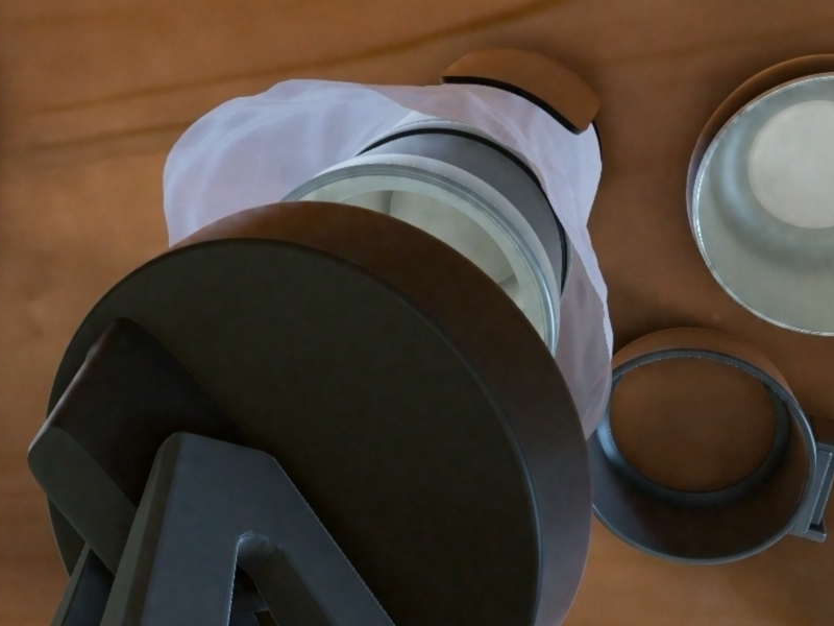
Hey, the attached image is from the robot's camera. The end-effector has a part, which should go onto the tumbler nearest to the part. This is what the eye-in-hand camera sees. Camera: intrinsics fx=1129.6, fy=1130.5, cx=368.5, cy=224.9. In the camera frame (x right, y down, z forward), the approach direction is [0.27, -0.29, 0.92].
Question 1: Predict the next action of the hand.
Tilt the part's back end 8° right and 6° down in the image, pivoting on its leading end. Shift the part 12.0 mm left and 12.1 mm down in the image. Then slide it straight on.

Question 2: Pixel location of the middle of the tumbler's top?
(388, 326)

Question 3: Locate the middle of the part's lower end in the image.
(326, 466)

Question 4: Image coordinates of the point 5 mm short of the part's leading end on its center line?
(310, 479)

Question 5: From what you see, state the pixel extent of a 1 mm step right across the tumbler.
4.7

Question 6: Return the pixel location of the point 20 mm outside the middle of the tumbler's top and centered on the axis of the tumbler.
(361, 364)

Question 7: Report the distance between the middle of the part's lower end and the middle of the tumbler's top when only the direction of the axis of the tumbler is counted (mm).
79.4 mm

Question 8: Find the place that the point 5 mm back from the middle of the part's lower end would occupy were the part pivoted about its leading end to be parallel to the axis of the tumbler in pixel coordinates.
(315, 484)

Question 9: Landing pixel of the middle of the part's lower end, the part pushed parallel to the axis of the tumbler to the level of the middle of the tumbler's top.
(445, 277)
